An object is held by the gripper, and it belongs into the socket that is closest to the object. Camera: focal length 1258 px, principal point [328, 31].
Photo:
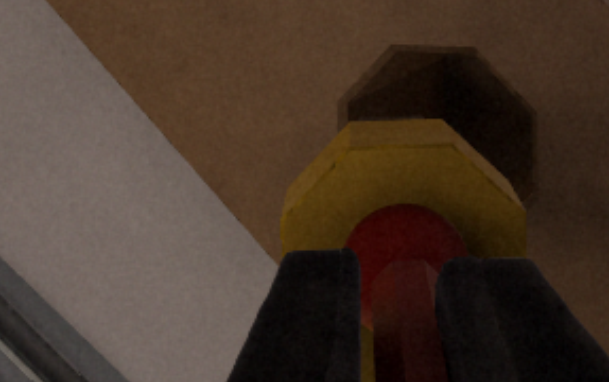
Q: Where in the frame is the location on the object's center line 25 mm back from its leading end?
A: [402, 250]

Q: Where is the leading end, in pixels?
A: [393, 188]

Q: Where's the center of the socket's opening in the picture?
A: [434, 149]

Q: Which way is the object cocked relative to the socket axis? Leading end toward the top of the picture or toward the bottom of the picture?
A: Down

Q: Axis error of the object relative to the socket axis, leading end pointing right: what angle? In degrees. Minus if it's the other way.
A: -23

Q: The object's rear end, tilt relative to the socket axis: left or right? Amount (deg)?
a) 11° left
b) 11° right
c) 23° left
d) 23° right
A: d

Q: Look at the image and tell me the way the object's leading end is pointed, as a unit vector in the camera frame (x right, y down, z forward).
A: [0.02, -0.10, 1.00]

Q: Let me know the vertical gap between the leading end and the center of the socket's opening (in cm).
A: 1.9 cm

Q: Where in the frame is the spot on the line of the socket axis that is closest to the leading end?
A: [378, 187]

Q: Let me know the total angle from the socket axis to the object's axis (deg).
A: 23°
